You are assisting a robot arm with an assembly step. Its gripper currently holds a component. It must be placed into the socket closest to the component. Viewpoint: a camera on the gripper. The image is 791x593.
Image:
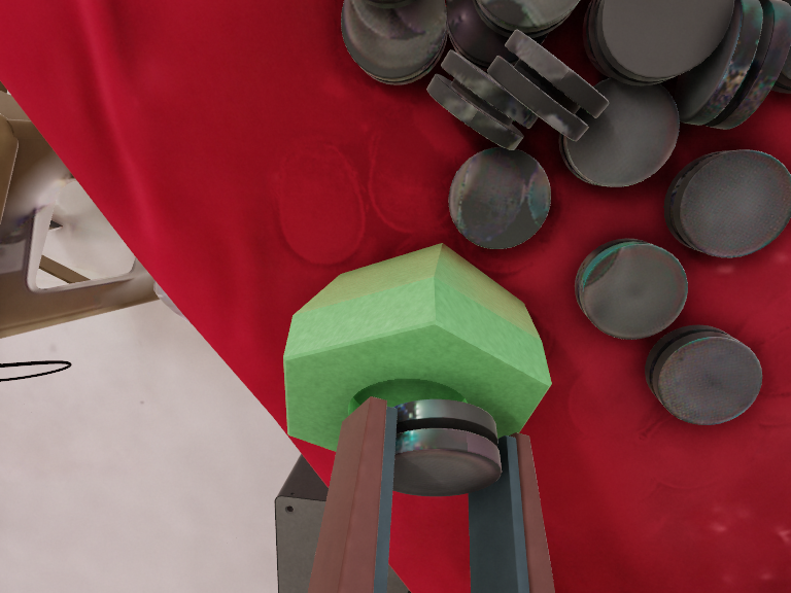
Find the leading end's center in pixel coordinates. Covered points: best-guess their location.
[434, 428]
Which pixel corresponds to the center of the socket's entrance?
[408, 413]
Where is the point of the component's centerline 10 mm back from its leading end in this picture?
[435, 464]
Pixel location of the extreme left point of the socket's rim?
[348, 413]
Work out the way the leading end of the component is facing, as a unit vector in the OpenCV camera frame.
[0.02, -0.76, 0.65]
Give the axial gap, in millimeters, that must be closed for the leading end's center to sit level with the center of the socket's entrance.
8.1 mm
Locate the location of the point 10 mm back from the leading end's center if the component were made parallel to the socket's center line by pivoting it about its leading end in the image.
[435, 463]
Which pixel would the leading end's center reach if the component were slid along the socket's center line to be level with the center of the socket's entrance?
[433, 402]
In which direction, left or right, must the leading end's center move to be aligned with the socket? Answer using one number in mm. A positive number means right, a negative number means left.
-7.1
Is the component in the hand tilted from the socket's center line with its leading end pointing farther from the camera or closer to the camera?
Closer
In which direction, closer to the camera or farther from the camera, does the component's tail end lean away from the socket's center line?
Farther
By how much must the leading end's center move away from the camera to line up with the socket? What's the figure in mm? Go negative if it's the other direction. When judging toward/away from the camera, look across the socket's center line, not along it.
6.0
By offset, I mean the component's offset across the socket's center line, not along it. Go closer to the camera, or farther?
Farther.
